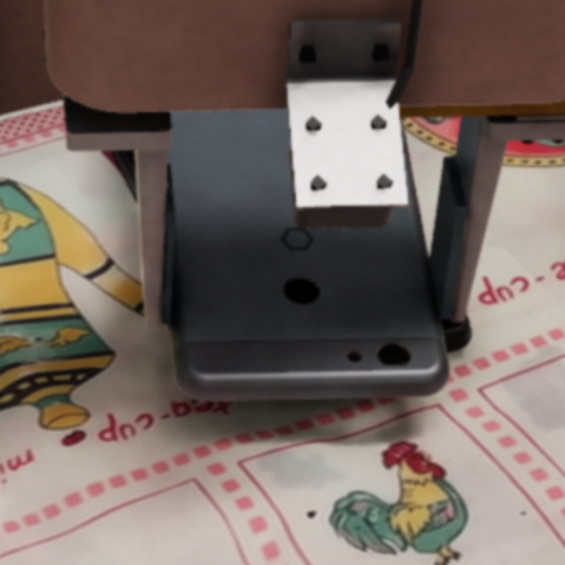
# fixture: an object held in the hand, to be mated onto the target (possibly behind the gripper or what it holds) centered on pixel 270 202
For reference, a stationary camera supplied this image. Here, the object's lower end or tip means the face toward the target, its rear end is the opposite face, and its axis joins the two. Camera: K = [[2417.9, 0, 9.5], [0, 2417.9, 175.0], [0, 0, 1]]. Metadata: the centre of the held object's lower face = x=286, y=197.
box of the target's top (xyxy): [89, 50, 478, 383]
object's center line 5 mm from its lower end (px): x=287, y=186
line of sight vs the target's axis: 51°
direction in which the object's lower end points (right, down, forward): [0.00, 0.69, 0.73]
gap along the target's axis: 23 mm
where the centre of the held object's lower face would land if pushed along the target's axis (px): x=285, y=256
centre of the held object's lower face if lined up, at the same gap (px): x=271, y=144

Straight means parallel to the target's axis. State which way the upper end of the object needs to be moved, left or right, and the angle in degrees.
Left, 4 degrees

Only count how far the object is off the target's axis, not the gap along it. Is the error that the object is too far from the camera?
No

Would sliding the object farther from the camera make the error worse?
No

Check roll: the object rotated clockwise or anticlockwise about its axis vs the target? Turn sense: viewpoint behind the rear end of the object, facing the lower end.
clockwise

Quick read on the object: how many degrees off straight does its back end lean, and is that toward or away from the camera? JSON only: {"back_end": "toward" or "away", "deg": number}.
{"back_end": "toward", "deg": 8}

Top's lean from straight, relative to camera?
8° toward the camera.

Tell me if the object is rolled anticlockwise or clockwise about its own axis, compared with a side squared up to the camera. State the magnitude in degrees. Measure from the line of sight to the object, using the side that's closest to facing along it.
11° anticlockwise
